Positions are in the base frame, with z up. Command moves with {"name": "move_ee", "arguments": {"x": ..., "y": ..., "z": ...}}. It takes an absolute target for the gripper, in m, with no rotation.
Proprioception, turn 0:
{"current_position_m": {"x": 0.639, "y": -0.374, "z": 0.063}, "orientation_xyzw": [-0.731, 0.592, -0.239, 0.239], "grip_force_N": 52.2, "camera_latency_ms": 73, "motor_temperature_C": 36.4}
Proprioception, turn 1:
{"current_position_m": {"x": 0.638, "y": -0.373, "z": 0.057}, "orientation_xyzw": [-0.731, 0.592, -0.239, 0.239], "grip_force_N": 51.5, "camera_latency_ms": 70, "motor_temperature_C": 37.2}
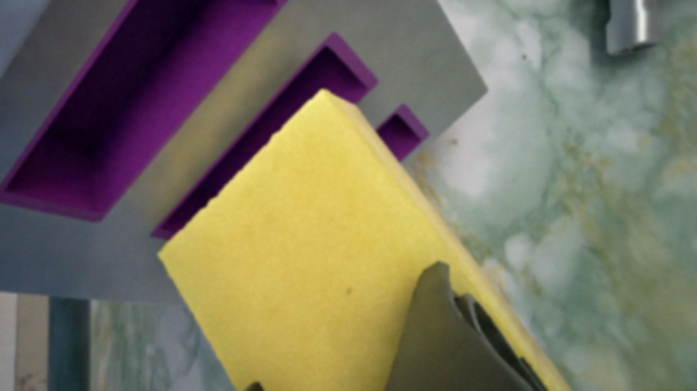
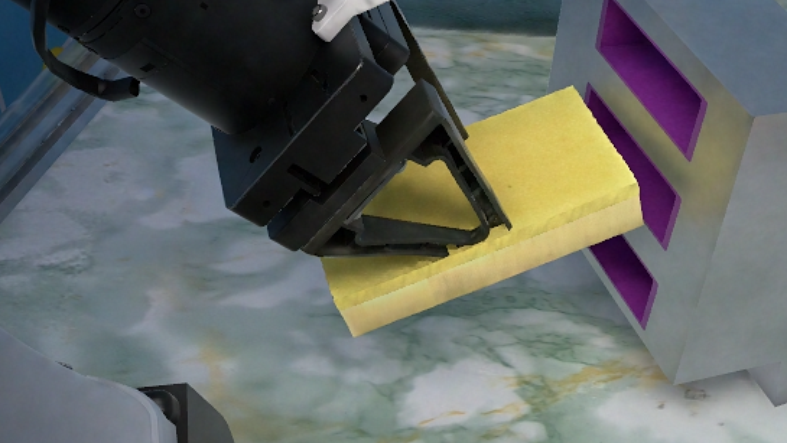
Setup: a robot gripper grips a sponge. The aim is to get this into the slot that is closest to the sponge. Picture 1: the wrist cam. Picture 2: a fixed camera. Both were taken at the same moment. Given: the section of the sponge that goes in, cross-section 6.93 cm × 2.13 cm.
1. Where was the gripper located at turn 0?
{"x": 0.639, "y": -0.374, "z": 0.063}
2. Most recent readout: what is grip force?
51.5 N
